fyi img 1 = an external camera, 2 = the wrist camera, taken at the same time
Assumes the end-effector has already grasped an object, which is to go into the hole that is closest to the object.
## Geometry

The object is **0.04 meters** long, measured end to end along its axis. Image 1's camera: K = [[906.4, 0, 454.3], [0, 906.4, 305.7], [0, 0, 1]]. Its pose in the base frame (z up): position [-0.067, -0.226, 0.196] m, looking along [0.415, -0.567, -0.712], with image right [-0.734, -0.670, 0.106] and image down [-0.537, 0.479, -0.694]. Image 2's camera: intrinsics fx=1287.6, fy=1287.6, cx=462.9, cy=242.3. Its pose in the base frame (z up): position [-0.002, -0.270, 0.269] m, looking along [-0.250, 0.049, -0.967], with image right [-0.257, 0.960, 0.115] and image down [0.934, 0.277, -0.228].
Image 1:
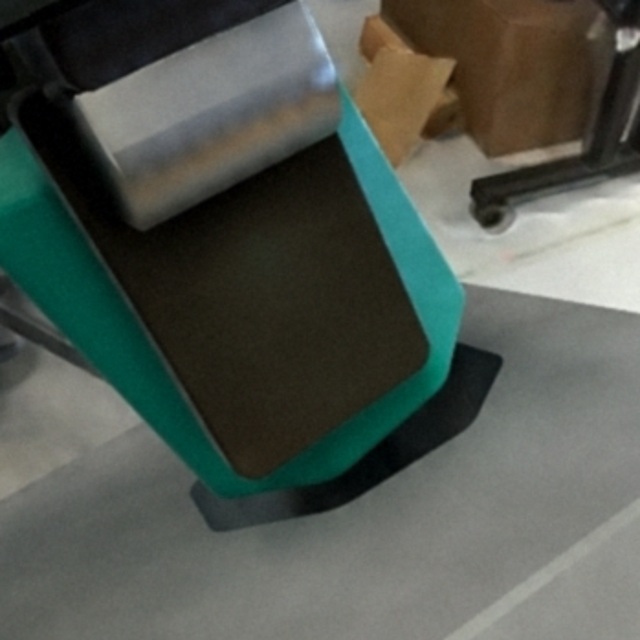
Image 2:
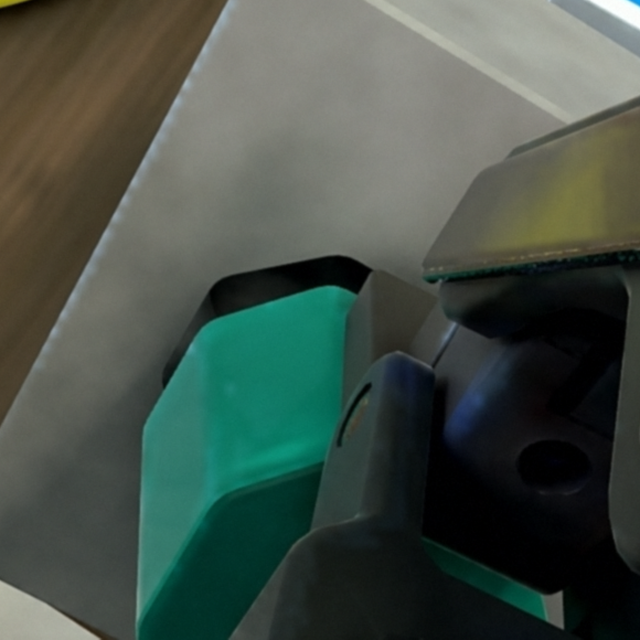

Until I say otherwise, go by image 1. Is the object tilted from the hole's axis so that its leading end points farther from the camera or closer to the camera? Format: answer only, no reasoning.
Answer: Farther

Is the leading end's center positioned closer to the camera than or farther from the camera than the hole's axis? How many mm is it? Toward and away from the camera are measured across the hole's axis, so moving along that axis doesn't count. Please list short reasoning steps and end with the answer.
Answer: Image 1: leading end at [323, 370], hole at [345, 424]
Image 2: leading end at [308, 436], hole at [323, 405]
Let g be the gap along the axis, d the offset away from image 1's camera, and s the offset to the right in image 1
s ≈ 0.5 mm
In image 1 it looks 7.1 mm out along the axis: 0.94 g + 0.35 d = 7.1
In image 2 it looks 4.2 mm out along the axis: 0.56 g + 0.76 d - 0.34 s = 4.2
Solving: g = 7.5 mm, d = 0.3 mm
=> Farther, 0.3 mm

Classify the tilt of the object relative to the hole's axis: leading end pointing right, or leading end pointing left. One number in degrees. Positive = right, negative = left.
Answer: 9
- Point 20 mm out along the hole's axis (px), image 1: [273, 281]
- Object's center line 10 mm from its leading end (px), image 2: [317, 478]
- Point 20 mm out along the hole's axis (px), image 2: [293, 499]
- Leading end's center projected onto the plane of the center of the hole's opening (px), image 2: [319, 404]
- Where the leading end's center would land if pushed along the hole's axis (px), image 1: [348, 421]
